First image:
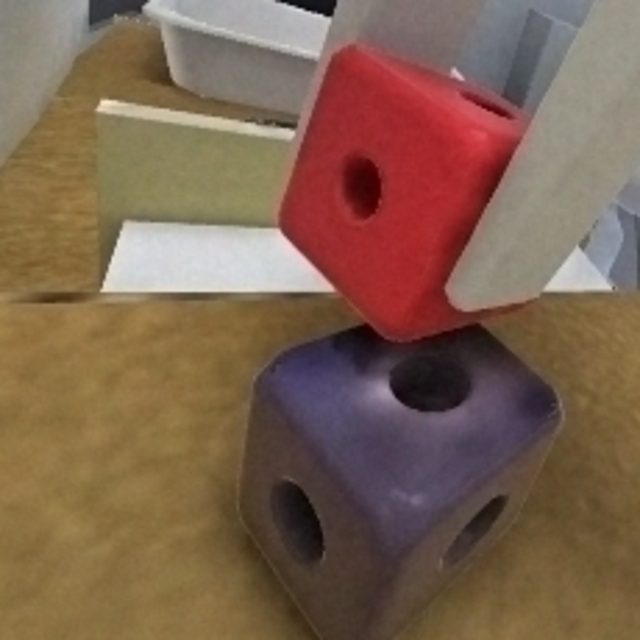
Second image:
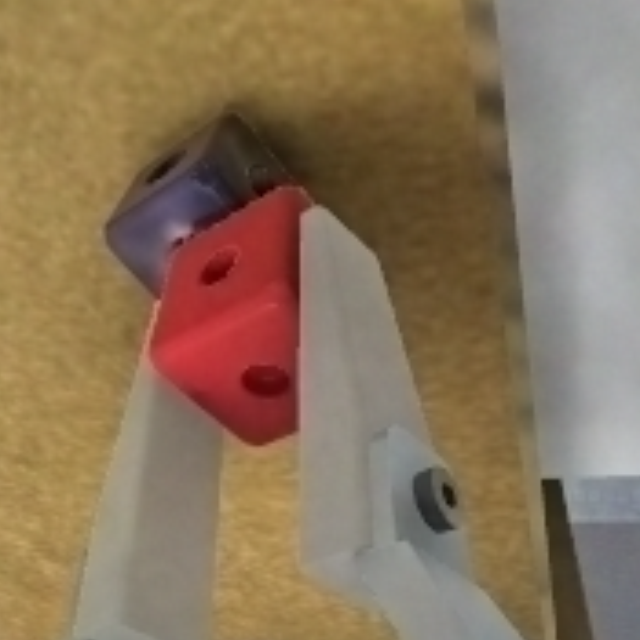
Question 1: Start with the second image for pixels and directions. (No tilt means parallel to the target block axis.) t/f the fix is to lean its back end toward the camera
true

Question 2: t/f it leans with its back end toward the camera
false

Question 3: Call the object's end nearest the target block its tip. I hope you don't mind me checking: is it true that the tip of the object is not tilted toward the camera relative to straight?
No

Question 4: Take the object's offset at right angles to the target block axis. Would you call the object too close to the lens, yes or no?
Yes

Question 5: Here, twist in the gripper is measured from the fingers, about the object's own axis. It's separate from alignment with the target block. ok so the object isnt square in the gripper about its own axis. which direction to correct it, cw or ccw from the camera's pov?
ccw

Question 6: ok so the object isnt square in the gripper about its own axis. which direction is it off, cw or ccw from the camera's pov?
cw

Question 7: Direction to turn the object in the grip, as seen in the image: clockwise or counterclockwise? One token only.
counterclockwise

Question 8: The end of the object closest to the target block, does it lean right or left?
It leans left.

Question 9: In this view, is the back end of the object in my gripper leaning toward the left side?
No

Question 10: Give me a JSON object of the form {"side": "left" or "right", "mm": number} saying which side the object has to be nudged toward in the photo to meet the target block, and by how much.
{"side": "left", "mm": 17.6}

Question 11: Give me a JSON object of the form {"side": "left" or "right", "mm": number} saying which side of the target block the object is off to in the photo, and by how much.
{"side": "right", "mm": 17.6}
